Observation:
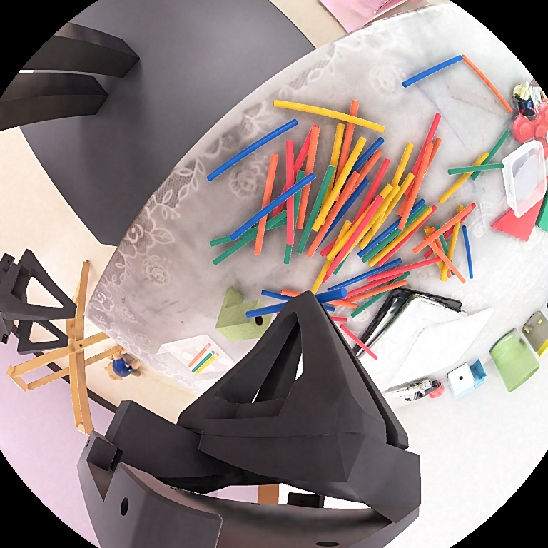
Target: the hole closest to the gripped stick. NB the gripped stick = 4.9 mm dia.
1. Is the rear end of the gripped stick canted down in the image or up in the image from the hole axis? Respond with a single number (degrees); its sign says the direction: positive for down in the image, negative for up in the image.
1

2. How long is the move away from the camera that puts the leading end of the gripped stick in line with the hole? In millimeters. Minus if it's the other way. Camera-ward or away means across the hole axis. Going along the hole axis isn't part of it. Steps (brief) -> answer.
Leading end at [248, 314], hole at [259, 320]
Gap along the axis ≈ 0.5 mm
Pushed straight in, it lands at [247, 314]
Its miss has a component of 9.8 px toward the camera
Scale that way ≈ 0.98 px/mm
Offset = 9.8 / 0.98 = 10.0 mm
Final answer: 10.0

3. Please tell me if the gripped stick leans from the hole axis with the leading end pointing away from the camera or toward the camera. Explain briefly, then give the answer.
Leading end at [248, 314]
50 mm back along its center line: [303, 302]
If it were straight, that would be at [313, 298]
The difference has a component of 9.1 px toward the camera
At about 0.89 px/mm, that's 9.1 / 0.89 = 10.2 mm
Its rear end leans asin(10.2 / 50) = 12° that way, so its leading end points away from the camera
Final answer: away

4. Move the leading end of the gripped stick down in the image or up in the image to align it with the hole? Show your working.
Leading end at [248, 314], hole at [259, 320]
Gap along the axis ≈ 0.5 mm
Pushed straight in, it lands at [247, 314]
Its miss has a component of 7.7 px up in the image
Scale that way ≈ 1.44 px/mm
Offset = 7.7 / 1.44 = 5.3 mm
Final answer: down

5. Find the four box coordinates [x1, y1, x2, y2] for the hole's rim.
[255, 314, 262, 325]

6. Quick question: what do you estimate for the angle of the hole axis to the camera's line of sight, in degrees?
49°

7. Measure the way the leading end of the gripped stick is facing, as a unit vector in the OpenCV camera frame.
[-0.64, 0.26, 0.72]
